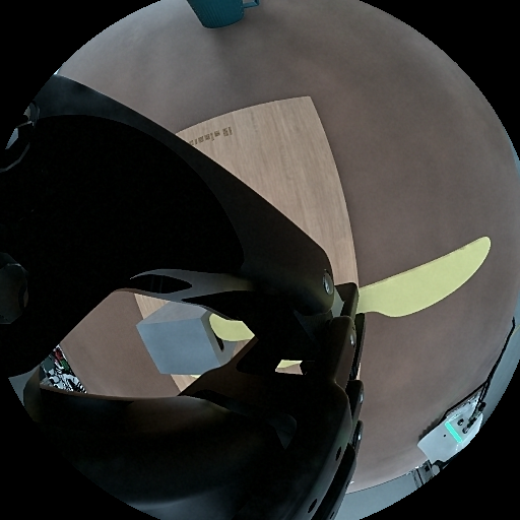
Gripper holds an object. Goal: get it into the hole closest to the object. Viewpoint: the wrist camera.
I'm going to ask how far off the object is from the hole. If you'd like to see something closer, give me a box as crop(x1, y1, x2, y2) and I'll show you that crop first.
crop(170, 270, 280, 380)
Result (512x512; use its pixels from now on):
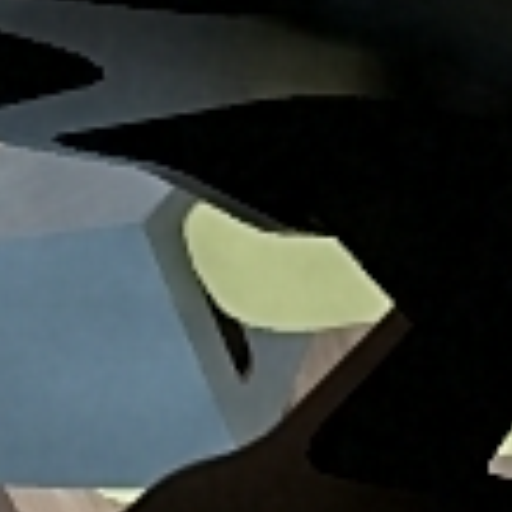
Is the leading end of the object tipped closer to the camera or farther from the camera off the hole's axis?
farther
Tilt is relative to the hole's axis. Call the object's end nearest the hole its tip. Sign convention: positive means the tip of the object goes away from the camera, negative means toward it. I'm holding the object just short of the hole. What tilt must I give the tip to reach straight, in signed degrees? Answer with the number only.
-16
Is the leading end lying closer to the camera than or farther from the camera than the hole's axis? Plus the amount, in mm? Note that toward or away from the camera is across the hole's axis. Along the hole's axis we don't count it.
closer, 8.3 mm
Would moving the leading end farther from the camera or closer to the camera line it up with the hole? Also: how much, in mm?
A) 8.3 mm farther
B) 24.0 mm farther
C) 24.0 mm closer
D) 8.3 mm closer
A
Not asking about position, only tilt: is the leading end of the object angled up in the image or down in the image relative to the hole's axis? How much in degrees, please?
up, 1°
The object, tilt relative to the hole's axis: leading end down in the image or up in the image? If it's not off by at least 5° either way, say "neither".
neither
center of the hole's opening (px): (219, 299)
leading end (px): (199, 268)
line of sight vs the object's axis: 48°
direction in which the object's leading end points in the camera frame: [-0.87, 0.29, 0.40]
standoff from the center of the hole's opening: 1.7 mm
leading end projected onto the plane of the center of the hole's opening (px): (189, 270)
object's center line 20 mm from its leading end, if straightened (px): (330, 249)
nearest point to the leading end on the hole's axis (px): (229, 297)
